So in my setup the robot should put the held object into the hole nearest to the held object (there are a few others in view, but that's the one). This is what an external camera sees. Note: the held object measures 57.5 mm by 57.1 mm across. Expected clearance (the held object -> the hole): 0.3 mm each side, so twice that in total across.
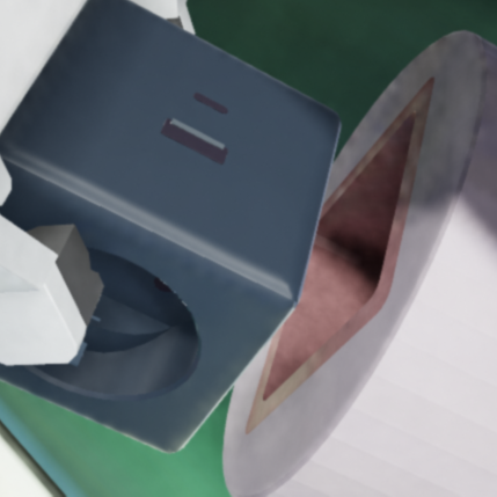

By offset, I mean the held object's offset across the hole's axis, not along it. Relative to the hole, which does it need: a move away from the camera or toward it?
away
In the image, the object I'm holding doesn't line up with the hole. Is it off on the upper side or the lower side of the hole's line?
lower
